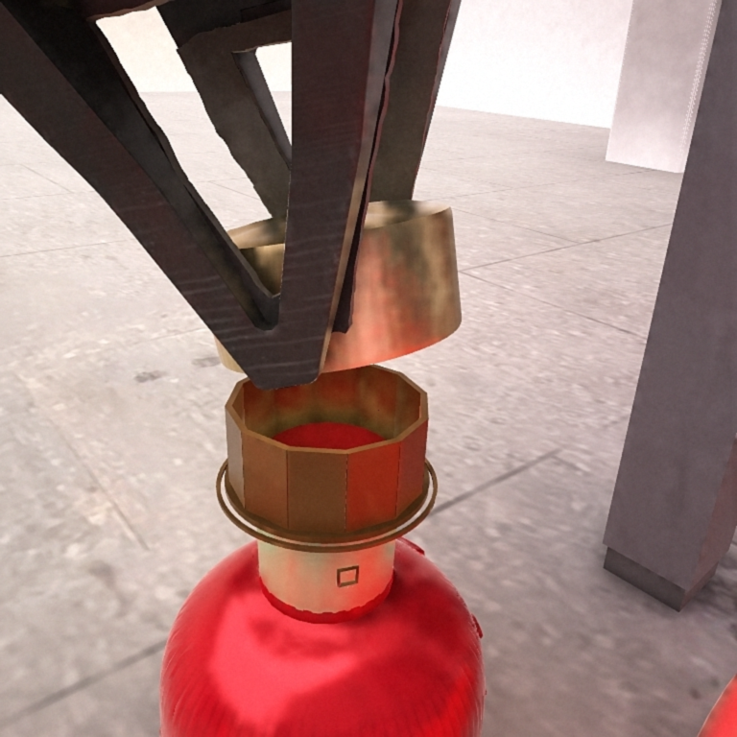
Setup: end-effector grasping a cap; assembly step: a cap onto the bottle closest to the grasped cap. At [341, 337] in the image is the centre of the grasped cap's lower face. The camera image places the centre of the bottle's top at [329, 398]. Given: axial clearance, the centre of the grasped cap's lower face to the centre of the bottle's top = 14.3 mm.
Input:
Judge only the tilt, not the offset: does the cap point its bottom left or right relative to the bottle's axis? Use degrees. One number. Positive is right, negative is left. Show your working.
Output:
Bottom at [341, 337]
10 mm back along its center line: [332, 287]
If it were straight, that would be at [341, 288]
The difference has a component of 9.5 px left
At about 5.24 px/mm, that's 9.5 / 5.24 = 1.8 mm
Its upper end leans asin(1.8 / 10) = 10° that way, so its bottom points right
So: 10

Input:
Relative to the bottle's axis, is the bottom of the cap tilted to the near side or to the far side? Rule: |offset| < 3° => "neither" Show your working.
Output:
If it were straight, the cap would be seen about 67° from end-on
It's seen about 76° from end-on
Its upper end leans 76 - 67 = 9° to the far side, so its bottom points to the near side
So: Near side

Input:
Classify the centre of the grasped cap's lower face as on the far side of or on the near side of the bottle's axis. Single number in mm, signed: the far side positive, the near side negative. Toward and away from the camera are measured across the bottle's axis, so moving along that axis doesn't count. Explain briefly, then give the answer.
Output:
Bottom at [341, 337], bottle at [329, 398]
Gap along the axis ≈ 14.3 mm
Pushed straight on, it lands at [340, 401]
Its miss has a component of 2.4 px to the near side
Scale that way ≈ 2.28 px/mm
Offset = 2.4 / 2.28 = 1.1 mm
So: -1.1

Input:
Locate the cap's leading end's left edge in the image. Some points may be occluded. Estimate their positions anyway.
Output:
[221, 356]

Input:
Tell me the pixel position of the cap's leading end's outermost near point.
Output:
[337, 372]

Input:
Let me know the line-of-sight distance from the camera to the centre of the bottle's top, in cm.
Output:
14.2 cm

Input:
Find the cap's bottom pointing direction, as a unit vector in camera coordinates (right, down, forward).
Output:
[0.16, 0.95, 0.29]
